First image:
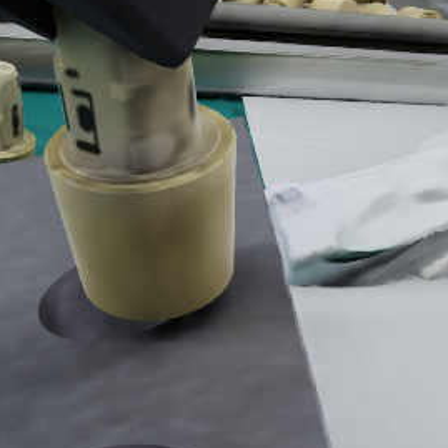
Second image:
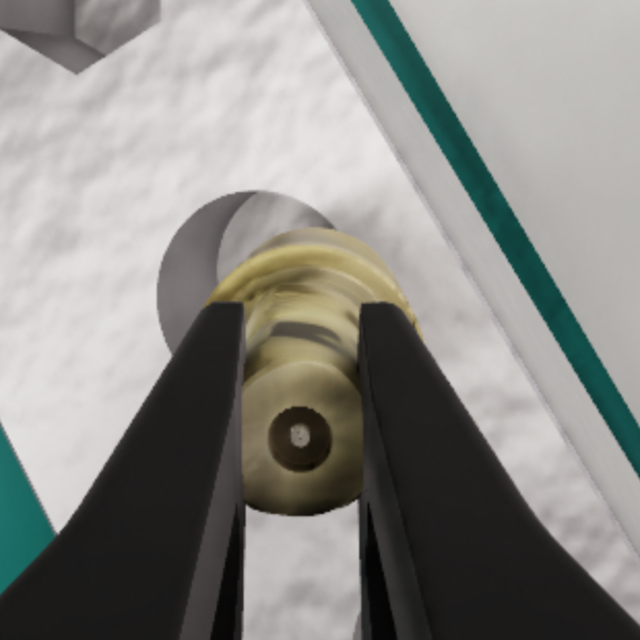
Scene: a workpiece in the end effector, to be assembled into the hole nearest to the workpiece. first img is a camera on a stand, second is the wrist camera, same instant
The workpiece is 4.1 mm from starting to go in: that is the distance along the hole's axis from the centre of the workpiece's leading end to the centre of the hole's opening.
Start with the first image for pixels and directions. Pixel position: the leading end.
(158, 271)
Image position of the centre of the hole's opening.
(125, 287)
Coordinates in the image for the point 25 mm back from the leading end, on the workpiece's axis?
(135, 96)
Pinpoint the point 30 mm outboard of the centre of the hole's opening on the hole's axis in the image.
(65, 79)
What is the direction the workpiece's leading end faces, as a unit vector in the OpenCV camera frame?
[0.03, 0.84, 0.55]
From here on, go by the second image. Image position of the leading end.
(315, 319)
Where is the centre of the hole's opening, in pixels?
(258, 300)
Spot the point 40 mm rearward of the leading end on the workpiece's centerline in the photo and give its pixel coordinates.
(296, 437)
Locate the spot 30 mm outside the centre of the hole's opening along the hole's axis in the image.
(173, 348)
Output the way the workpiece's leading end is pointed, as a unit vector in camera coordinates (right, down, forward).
[0.05, 0.03, 1.00]
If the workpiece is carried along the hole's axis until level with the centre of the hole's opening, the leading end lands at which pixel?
(323, 313)
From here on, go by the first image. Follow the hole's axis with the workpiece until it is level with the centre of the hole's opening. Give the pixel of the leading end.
(165, 297)
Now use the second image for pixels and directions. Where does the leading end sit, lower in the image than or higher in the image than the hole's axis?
lower
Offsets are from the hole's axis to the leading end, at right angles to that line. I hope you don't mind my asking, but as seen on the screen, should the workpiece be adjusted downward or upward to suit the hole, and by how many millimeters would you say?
Upward, 1 mm
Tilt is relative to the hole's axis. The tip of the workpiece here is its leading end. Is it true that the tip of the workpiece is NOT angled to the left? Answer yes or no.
no
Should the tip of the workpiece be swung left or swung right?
It should be swung right.
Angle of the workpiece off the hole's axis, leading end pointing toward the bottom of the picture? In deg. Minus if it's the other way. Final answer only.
-4
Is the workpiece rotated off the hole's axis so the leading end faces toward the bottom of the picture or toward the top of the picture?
up
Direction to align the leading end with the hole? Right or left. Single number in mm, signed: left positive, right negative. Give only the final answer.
7
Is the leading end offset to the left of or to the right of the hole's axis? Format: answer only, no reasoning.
right
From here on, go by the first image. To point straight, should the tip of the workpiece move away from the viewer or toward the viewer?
toward
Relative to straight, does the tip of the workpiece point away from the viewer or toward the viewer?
away
